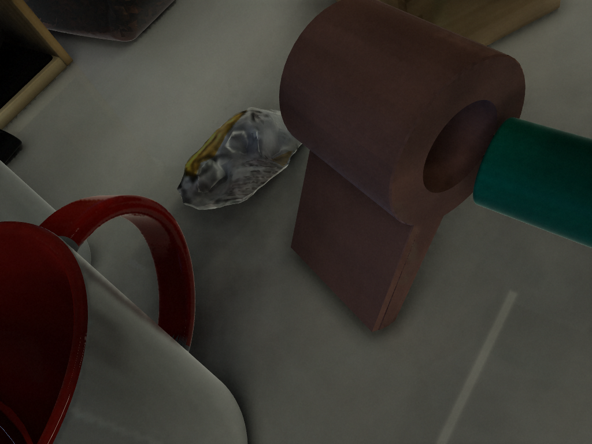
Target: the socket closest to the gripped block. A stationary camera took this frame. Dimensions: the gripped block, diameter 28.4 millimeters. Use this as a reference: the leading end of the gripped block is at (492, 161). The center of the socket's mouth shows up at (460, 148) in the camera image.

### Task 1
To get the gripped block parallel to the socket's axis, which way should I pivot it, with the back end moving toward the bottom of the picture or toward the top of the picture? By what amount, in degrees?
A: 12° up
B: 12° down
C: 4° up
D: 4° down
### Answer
B
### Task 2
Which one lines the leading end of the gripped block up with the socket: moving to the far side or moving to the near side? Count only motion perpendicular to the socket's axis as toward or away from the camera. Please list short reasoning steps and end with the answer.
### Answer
Leading end at (492, 161), socket at (460, 148)
Gap along the axis ≈ 7.2 mm
Pushed straight in, it lands at (474, 150)
Its miss has a component of 11.8 px to the far side
Scale that way ≈ 1.46 px/mm
Offset = 11.8 / 1.46 = 8.1 mm
Answer: Near side
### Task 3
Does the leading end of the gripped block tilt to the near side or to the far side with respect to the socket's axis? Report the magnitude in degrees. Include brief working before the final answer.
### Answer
If it were straight, the gripped block would be seen about 66° from end-on
It's seen about 78° from end-on
Its back end leans 78 - 66 = 12° to the far side, so its leading end points to the near side
Answer: 12° to the near side
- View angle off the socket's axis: 63°
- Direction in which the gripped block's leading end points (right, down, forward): [-0.78, -0.38, 0.50]
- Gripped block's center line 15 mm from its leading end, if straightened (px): (534, 186)
